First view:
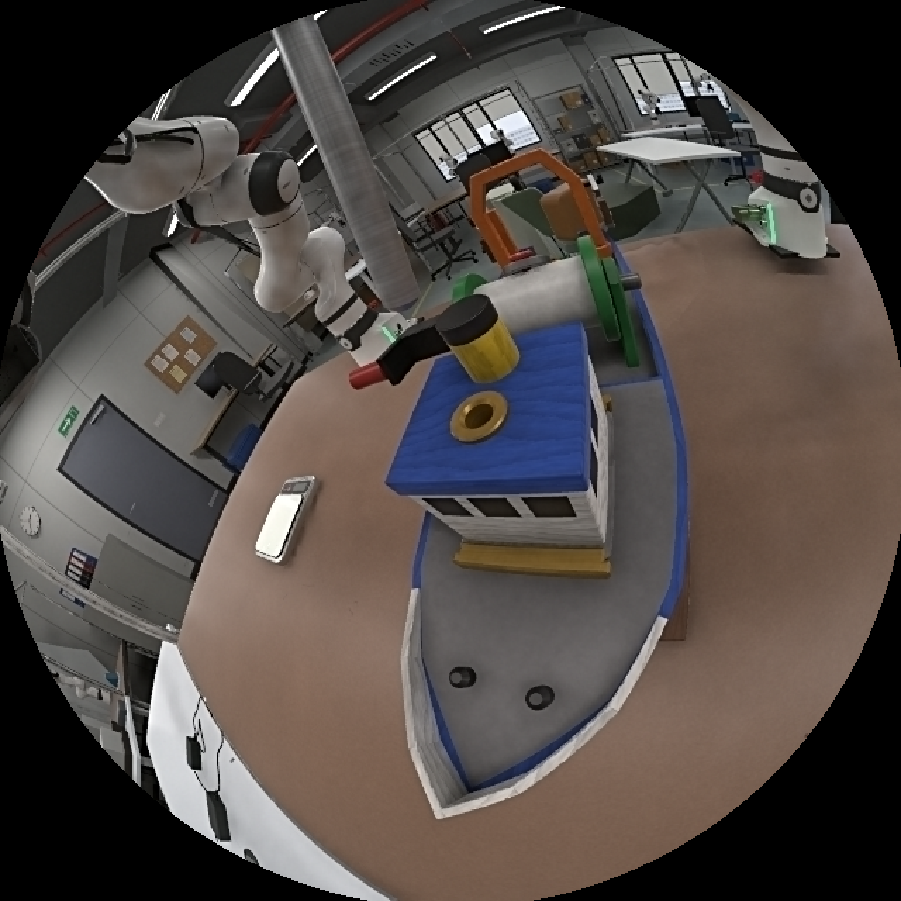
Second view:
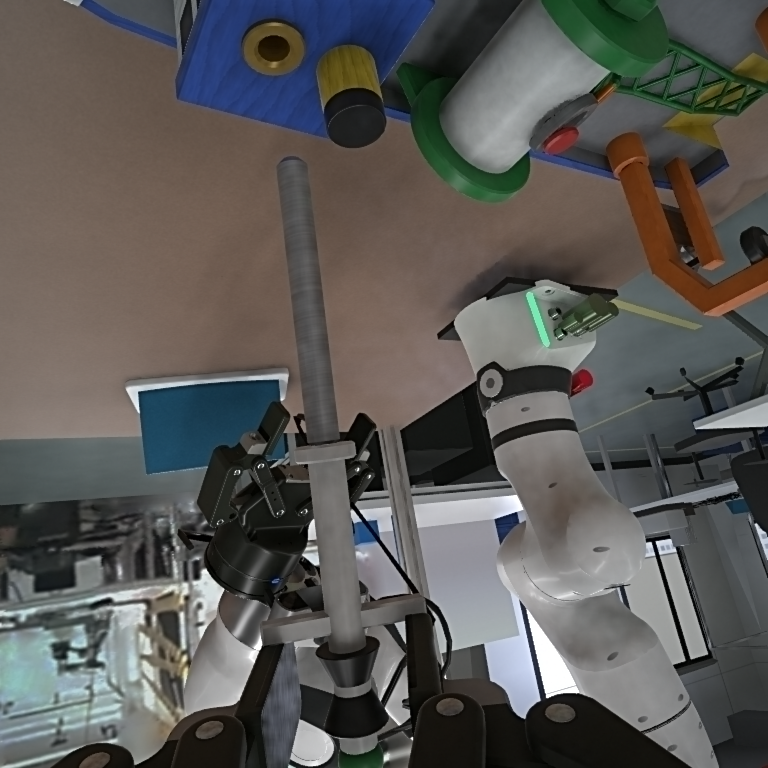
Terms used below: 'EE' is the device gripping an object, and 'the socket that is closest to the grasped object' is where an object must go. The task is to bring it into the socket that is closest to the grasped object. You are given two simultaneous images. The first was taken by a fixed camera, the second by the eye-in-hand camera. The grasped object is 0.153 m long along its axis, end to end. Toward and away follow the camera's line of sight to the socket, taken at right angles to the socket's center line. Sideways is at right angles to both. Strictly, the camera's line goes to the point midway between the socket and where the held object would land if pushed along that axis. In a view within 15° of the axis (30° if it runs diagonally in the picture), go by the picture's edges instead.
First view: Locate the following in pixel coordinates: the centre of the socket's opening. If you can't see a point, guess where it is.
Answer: (476,413)

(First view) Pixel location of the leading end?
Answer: (404,306)

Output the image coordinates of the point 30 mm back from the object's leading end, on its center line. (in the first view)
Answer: (351,171)

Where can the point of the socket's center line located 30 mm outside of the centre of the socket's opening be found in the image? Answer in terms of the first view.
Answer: (410,326)

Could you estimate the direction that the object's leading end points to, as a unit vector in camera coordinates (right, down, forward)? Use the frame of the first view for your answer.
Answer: [0.26, 0.64, 0.72]

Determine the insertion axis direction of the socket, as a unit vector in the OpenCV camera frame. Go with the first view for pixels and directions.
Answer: [0.51, 0.55, 0.66]

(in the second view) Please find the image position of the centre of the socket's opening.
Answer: (274,51)

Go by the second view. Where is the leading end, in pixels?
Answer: (291,159)

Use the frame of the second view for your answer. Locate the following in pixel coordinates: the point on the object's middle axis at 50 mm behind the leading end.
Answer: (313,355)

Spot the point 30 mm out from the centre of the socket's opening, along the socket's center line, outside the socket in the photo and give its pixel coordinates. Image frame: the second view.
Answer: (287,142)

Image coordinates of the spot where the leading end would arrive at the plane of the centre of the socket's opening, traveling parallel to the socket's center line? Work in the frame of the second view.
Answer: (276,56)

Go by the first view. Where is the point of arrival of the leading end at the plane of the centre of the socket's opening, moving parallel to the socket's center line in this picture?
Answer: (481,410)

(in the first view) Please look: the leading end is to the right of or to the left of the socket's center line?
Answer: Right

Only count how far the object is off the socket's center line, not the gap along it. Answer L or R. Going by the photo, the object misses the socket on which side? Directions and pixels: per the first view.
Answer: R

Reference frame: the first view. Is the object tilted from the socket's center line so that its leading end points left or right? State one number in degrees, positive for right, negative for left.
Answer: -15

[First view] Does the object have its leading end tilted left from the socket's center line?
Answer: Yes

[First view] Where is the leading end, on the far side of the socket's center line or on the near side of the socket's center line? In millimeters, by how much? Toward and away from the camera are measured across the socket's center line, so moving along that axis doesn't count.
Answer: Far side, 0.1 mm
